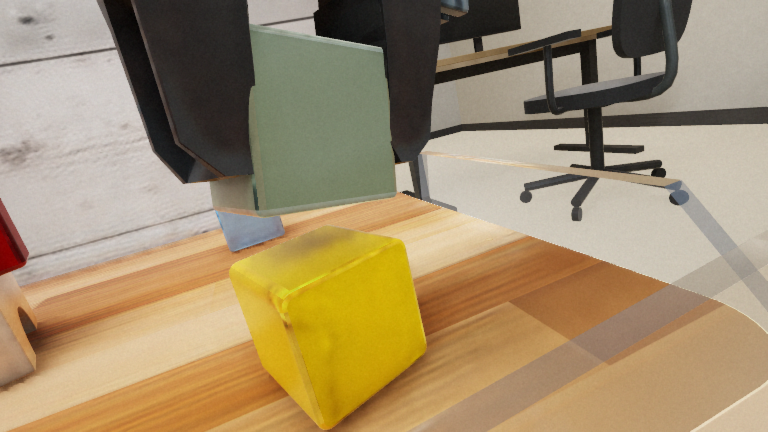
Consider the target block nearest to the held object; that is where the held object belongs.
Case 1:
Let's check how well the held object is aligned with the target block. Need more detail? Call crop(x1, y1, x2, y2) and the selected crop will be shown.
crop(200, 0, 550, 350)
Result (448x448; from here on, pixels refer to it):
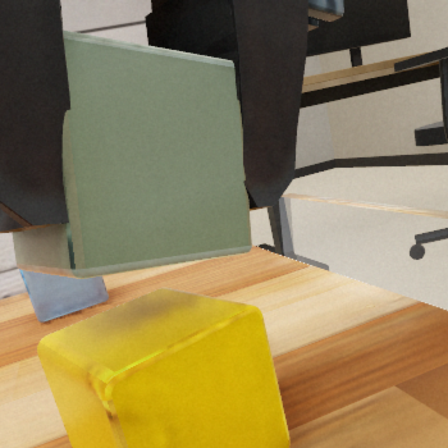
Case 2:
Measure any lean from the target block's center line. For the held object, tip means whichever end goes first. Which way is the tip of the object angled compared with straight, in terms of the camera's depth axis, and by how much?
Toward the camera, 7°
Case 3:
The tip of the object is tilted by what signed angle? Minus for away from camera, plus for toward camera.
+7°
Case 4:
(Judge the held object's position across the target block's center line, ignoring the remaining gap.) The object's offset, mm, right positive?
1.0 mm
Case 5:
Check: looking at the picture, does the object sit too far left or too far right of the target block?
Too far right
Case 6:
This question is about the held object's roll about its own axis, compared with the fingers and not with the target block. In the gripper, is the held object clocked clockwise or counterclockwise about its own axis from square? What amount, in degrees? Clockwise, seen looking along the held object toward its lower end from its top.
Clockwise, 1°
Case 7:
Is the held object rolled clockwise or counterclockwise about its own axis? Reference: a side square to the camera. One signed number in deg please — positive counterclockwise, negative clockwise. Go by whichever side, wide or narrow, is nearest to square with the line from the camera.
26
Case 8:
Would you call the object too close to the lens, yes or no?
No
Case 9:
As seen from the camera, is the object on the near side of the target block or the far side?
far
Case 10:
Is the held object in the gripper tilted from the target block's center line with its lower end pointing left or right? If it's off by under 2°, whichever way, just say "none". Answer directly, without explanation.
Left
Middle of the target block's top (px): (142, 321)
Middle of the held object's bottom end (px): (131, 263)
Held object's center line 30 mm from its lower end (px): (112, 76)
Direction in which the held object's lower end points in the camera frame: [0.07, 0.99, 0.12]
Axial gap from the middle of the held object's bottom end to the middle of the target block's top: 9.7 mm
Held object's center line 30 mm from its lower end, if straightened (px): (76, 73)
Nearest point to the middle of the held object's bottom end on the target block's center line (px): (126, 267)
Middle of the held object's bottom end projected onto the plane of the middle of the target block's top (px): (146, 317)
